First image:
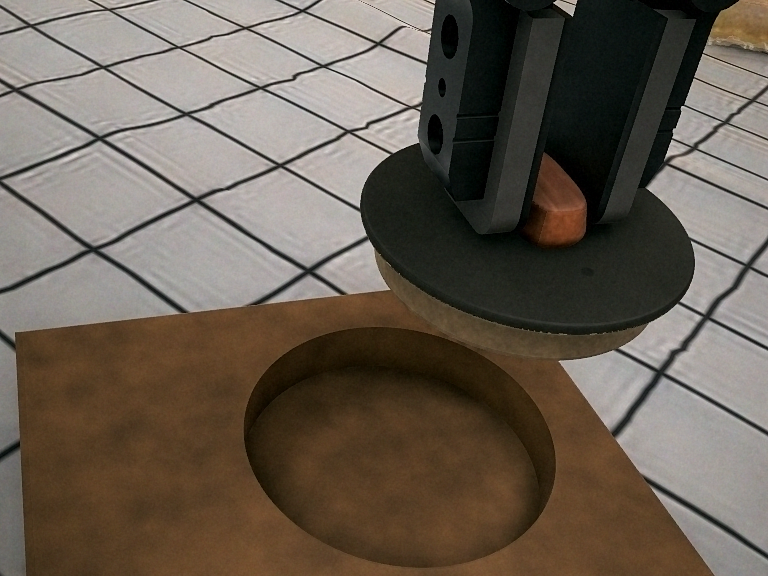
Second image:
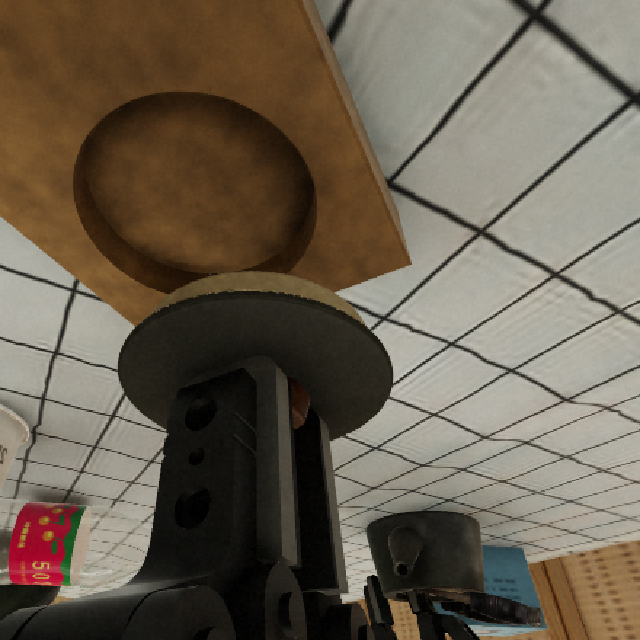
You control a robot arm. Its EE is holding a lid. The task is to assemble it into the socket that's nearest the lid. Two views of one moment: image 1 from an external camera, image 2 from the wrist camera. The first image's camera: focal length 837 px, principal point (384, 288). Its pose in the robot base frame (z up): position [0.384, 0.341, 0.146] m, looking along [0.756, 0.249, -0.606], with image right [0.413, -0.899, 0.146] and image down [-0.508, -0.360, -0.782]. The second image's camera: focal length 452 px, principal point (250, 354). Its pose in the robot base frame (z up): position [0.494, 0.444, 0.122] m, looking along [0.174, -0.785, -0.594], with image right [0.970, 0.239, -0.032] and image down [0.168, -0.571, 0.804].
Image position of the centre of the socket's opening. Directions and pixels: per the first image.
(401, 430)
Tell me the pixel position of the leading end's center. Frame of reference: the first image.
(513, 265)
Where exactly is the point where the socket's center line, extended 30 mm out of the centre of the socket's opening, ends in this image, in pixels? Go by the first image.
(429, 313)
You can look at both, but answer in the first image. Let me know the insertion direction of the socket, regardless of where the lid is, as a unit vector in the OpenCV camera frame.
[-0.15, 0.78, 0.61]
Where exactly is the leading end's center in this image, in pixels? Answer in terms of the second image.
(255, 352)
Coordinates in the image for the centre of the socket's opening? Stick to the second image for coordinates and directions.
(196, 217)
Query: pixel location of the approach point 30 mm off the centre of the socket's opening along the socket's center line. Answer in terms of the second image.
(182, 303)
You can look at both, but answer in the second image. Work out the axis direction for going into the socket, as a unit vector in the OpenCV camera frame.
[0.03, -0.80, 0.59]
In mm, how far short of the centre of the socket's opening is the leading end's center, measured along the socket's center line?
32.9 mm
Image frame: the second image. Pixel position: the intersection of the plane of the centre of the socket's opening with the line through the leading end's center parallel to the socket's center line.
(258, 258)
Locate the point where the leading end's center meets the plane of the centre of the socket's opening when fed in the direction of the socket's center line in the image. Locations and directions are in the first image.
(476, 390)
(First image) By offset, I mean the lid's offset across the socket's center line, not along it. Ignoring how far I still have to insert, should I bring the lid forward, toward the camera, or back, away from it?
I should bring it forward.
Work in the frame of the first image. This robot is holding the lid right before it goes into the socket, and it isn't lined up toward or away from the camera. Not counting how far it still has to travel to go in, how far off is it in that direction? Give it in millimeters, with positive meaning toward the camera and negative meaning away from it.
-16.9 mm
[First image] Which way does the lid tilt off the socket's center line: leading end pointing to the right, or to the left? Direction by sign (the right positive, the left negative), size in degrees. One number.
1.0
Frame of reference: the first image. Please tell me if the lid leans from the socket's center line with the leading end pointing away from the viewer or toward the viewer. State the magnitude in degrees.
0.9° away
